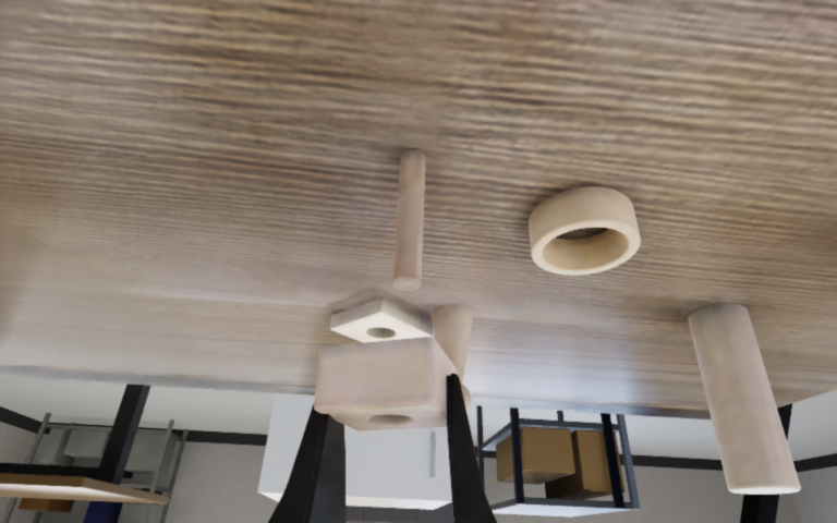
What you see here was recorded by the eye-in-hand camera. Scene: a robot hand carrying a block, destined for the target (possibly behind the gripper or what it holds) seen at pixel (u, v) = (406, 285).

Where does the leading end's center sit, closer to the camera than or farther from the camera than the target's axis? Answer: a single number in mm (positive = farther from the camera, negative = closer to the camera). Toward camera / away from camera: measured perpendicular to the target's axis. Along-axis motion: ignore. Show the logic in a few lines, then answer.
Leading end at [392, 358], target at [406, 285]
Gap along the axis ≈ 24.0 mm
Pushed straight on, it lands at [397, 279]
Its miss has a component of 4.5 px closer to the camera
Scale that way ≈ 1.56 px/mm
Offset = 4.5 / 1.56 = 2.9 mm
Answer: -2.9

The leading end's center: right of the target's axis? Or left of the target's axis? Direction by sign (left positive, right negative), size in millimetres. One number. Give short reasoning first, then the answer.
Leading end at [392, 358], target at [406, 285]
Gap along the axis ≈ 24.0 mm
Pushed straight on, it lands at [397, 279]
Its miss has a component of 9.4 px left
Scale that way ≈ 3.38 px/mm
Offset = 9.4 / 3.38 = 2.8 mm
Answer: 2.8

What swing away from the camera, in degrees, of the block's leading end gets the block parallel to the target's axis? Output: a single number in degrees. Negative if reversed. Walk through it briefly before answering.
Leading end at [392, 358]
10 mm back along its center line: [391, 396]
If it were straight, that would be at [389, 396]
The difference has a component of 0.1 px farther from the camera
At about 1.0 px/mm, that's 0.1 / 1.0 = 0.1 mm
Its tail end leans asin(0.1 / 10) = 1° that way, so its leading end points closer to the camera
Answer: 1

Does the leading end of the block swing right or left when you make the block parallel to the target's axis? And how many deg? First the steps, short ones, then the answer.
Leading end at [392, 358]
10 mm back along its center line: [391, 396]
If it were straight, that would be at [389, 396]
The difference has a component of 1.3 px right
At about 3.87 px/mm, that's 1.3 / 3.87 = 0.3 mm
Its tail end leans asin(0.3 / 10) = 2° that way, so its leading end points left
Answer: right, 2 degrees

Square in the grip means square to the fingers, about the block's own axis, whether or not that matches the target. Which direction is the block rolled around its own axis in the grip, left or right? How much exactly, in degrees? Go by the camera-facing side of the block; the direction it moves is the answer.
left, 12 degrees
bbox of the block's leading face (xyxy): [317, 335, 458, 377]
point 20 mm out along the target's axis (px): [403, 348]
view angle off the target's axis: 63 degrees
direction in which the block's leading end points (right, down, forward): [0.00, -0.87, 0.49]
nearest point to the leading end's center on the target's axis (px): [402, 362]
